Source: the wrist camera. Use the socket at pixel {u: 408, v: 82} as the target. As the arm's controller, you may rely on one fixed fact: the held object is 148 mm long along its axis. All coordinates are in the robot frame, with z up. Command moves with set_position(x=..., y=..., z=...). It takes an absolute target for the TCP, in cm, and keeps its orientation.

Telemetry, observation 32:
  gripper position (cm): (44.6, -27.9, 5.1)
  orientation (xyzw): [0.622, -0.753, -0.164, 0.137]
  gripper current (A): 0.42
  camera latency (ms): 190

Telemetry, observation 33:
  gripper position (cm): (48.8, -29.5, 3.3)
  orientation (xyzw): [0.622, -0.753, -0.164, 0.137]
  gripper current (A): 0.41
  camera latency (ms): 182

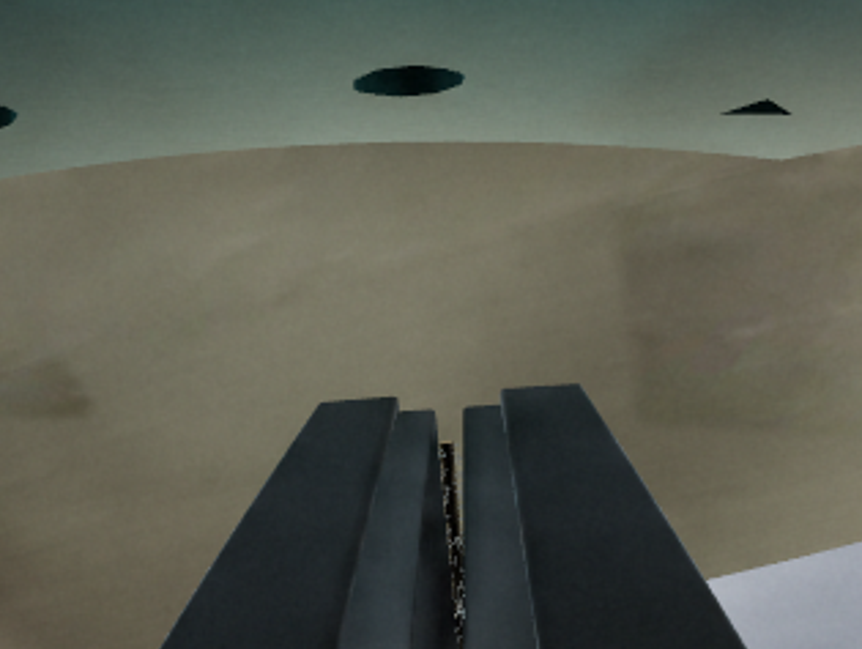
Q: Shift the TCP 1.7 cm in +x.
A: set_position(x=50.5, y=-29.5, z=3.3)
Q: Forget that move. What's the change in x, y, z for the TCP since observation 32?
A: (4.2, -1.6, -1.8)
